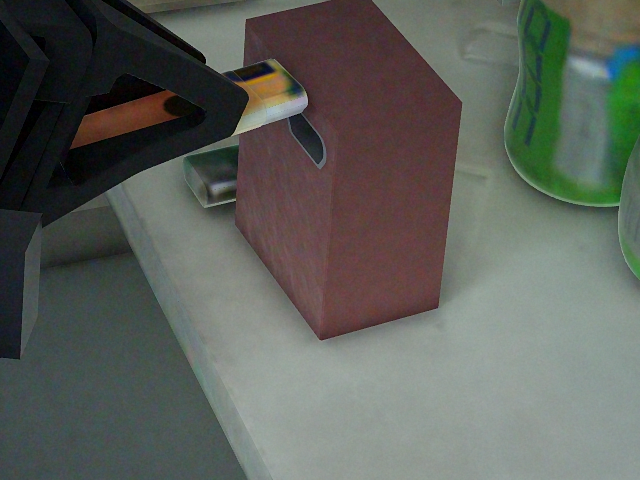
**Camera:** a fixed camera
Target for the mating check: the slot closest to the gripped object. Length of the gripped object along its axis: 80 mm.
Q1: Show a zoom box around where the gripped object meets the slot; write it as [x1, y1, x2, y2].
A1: [140, 0, 410, 270]
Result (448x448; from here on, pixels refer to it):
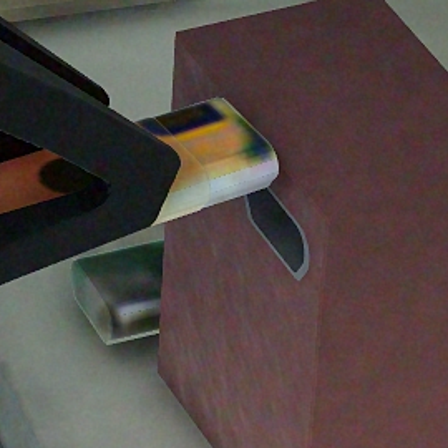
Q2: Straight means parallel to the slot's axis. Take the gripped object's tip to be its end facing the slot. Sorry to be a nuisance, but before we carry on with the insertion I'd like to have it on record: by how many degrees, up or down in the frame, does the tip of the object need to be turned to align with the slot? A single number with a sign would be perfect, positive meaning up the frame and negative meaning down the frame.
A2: -4.0°
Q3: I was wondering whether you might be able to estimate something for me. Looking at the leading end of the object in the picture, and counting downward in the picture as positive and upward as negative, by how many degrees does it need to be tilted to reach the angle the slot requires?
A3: +4.0°
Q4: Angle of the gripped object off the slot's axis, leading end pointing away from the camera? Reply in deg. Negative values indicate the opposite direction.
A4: 3.7
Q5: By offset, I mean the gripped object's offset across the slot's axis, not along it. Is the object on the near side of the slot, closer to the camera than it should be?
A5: Yes
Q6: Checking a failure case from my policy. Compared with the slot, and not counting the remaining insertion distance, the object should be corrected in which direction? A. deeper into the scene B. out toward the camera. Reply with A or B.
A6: A
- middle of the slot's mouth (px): (274, 223)
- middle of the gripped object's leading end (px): (247, 141)
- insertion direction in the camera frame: [0.89, -0.23, 0.38]
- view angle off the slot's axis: 67.2 deg
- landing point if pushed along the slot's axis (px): (262, 137)
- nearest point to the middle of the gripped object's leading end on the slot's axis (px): (260, 227)
